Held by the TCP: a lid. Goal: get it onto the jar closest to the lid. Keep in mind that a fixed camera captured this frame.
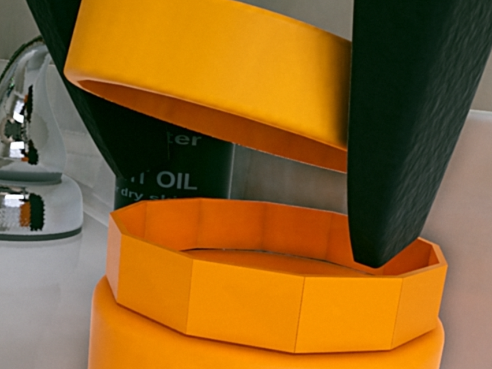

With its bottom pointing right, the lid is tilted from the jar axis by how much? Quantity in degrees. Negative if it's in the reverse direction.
-9
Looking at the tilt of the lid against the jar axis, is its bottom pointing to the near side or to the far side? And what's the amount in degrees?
Near side, 8 degrees
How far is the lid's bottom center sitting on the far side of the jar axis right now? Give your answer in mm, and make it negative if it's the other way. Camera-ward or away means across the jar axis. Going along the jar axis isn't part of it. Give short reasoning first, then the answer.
Bottom at (243,135), jar at (280,229)
Gap along the axis ≈ 17.1 mm
Pushed straight on, it lands at (234,214)
Its miss has a component of 8.8 px to the far side
Scale that way ≈ 0.91 px/mm
Offset = 8.8 / 0.91 = 9.7 mm
Answer: +9.7
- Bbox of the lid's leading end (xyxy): [63, 74, 415, 184]
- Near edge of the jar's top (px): (283,273)
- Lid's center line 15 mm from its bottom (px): (263,65)
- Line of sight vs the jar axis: 79 degrees
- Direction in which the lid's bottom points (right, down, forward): [-0.28, 0.96, 0.07]
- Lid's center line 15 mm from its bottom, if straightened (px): (251,61)
